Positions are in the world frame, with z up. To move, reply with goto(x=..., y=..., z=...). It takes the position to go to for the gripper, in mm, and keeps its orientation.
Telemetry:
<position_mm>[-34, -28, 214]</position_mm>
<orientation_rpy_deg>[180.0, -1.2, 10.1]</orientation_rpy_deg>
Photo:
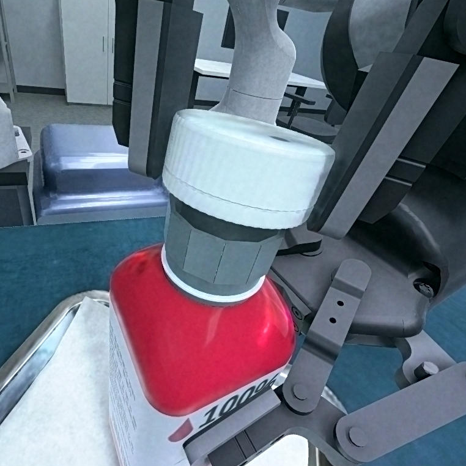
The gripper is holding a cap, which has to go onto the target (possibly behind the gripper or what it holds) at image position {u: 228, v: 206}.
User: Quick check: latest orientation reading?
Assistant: [180.0, -1.2, 10.1]
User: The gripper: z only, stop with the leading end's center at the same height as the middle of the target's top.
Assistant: goto(x=-34, y=-28, z=209)
